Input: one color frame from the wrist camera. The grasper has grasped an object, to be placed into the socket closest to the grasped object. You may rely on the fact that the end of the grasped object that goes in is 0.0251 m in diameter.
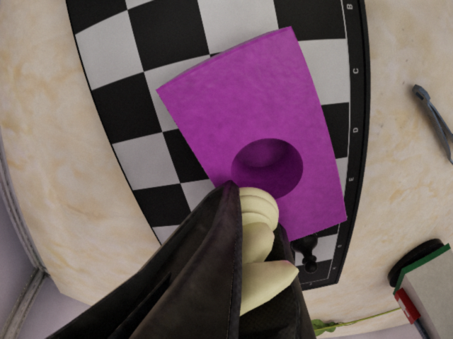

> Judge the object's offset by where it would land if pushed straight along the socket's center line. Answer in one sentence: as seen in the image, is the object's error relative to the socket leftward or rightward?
Its error is leftward.
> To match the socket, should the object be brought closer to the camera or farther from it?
Closer
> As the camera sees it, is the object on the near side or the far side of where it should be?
the far side
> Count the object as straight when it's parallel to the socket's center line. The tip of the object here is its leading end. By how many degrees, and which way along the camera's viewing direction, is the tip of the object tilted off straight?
1.7° away from the camera
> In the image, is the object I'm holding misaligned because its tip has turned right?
No
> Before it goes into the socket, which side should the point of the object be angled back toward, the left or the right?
It should be angled back toward the right.
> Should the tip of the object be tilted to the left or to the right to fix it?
The tip should be tilted to the right.
